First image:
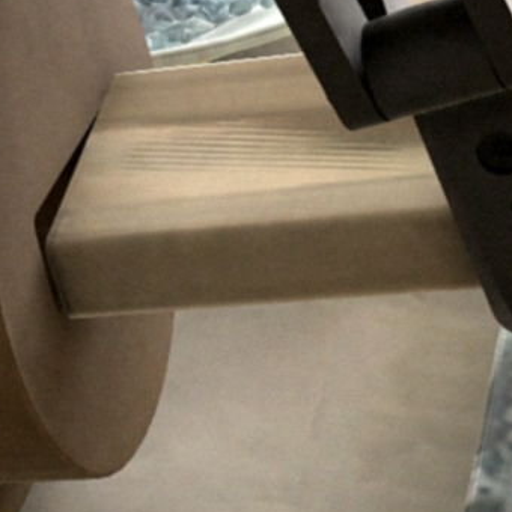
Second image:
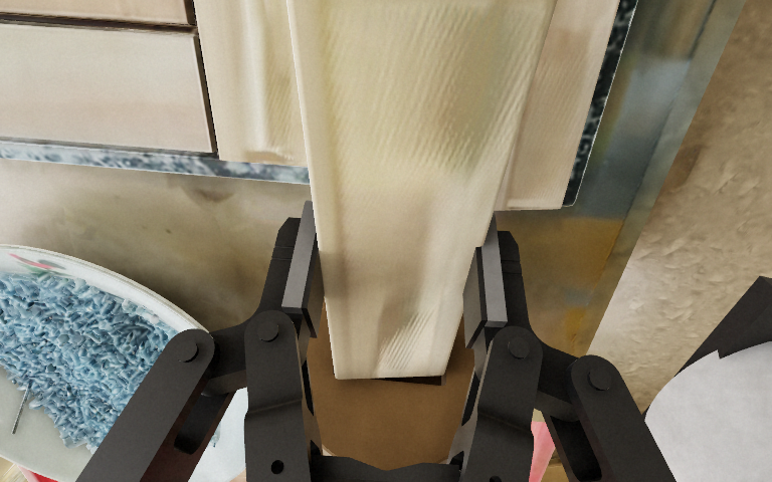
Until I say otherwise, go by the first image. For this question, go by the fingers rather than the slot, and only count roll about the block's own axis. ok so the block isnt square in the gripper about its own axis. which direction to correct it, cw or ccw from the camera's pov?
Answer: cw
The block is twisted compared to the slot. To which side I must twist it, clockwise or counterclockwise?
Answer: Clockwise
